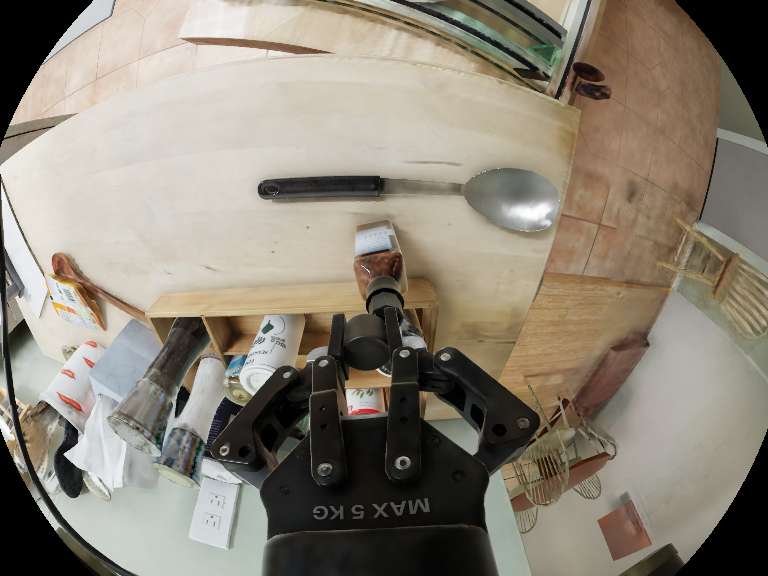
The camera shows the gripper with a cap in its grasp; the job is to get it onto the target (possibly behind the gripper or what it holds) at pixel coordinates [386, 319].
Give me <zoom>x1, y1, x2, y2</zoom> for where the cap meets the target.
<zoom>280, 260, 410, 390</zoom>
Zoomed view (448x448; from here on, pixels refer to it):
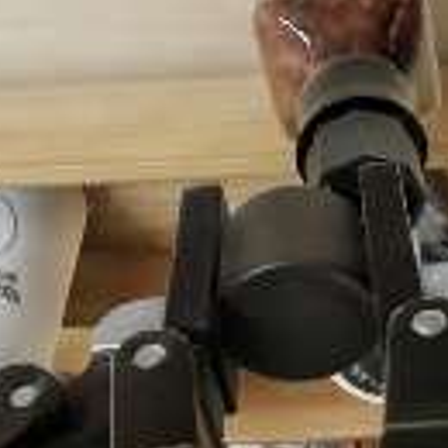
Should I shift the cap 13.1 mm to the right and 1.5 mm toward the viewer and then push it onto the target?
Yes. It's already straight, so go ahead.
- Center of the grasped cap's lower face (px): (296, 246)
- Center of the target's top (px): (368, 204)
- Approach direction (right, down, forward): [-0.07, -0.50, 0.86]
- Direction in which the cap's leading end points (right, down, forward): [-0.08, -0.50, 0.86]
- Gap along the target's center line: 8.4 mm
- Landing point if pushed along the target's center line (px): (295, 217)
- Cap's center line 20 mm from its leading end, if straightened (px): (299, 325)
